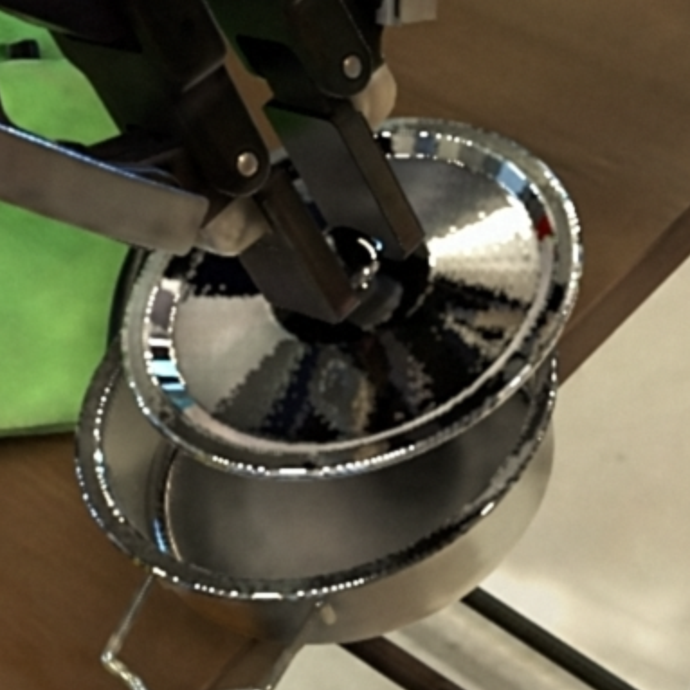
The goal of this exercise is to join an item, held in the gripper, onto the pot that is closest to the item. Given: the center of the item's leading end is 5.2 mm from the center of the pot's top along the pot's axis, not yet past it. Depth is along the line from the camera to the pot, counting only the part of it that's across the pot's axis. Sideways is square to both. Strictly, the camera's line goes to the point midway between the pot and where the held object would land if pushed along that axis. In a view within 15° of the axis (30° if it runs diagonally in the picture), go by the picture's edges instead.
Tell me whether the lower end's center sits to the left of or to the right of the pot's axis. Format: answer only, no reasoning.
Right

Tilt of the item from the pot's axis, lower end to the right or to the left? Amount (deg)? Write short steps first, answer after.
Lower end at [356, 291]
10 mm back along its center line: [341, 261]
If it were straight, that would be at [344, 260]
The difference has a component of 3.7 px to the left
At about 4.93 px/mm, that's 3.7 / 4.93 = 0.8 mm
Its top leans asin(0.8 / 10) = 5° that way, so its lower end points to the right
Answer: 5 degrees right

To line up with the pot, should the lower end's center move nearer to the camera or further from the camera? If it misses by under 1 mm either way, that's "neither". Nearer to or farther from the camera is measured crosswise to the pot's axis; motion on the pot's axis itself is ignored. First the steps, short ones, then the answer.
Lower end at [356, 291], pot at [318, 390]
Gap along the axis ≈ 5.2 mm
Pushed straight on, it lands at [362, 307]
Its miss has a component of 61.9 px further from the camera
Scale that way ≈ 3.51 px/mm
Offset = 61.9 / 3.51 = 17.6 mm
Answer: Nearer
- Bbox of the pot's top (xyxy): [74, 217, 555, 597]
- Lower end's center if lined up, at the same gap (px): [312, 375]
